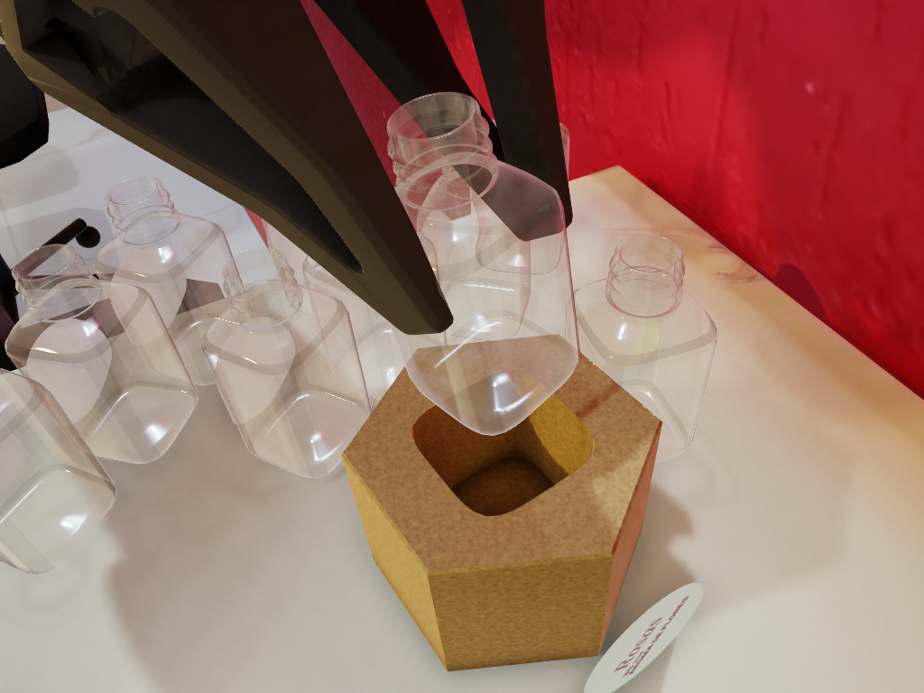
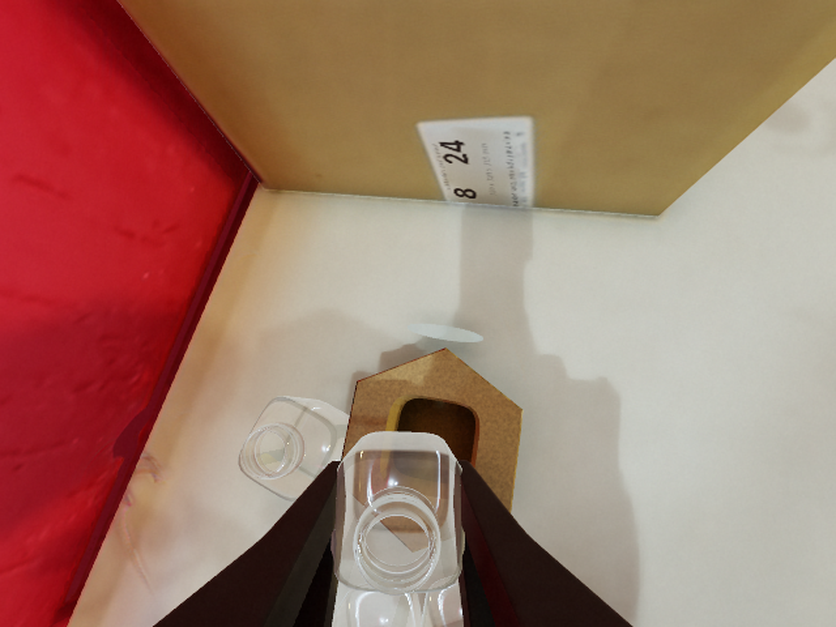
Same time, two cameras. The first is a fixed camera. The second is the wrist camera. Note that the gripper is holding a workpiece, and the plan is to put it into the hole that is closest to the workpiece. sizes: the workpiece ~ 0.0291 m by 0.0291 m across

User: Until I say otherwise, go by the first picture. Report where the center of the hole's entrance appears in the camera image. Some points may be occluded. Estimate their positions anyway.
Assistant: (501, 436)

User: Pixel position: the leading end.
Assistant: (495, 373)

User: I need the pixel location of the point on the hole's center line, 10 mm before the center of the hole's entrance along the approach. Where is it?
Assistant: (500, 403)

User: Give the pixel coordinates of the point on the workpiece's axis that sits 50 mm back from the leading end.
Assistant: (445, 167)

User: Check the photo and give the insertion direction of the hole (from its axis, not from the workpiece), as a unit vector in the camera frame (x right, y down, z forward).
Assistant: [0.07, 0.71, 0.70]

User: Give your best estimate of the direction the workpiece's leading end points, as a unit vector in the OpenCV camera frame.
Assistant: [0.19, 0.68, 0.71]

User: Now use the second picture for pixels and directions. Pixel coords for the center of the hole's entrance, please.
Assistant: (430, 445)

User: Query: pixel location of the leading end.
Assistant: (401, 479)

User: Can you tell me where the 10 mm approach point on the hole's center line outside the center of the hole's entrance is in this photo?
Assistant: (428, 447)

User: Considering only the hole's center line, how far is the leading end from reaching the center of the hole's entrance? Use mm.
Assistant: 4.6 mm

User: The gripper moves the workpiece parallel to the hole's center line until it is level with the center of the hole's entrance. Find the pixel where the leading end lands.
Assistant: (403, 477)

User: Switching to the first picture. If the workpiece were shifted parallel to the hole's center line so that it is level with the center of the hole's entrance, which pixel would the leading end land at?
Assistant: (496, 388)

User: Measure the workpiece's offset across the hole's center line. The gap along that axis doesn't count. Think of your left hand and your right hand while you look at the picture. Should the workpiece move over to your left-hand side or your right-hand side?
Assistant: It should move over to the right-hand side.

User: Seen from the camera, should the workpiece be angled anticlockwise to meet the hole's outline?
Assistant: No

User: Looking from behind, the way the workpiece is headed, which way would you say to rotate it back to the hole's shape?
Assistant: Clockwise.

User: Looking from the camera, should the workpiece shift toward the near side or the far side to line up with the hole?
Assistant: Near side

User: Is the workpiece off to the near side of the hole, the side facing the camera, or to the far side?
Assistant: far

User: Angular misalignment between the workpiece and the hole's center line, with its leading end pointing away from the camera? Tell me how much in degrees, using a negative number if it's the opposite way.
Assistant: 1

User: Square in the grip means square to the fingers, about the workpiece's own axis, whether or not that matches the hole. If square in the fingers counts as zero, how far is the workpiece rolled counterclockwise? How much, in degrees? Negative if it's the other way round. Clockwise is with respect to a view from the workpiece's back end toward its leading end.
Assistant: -1
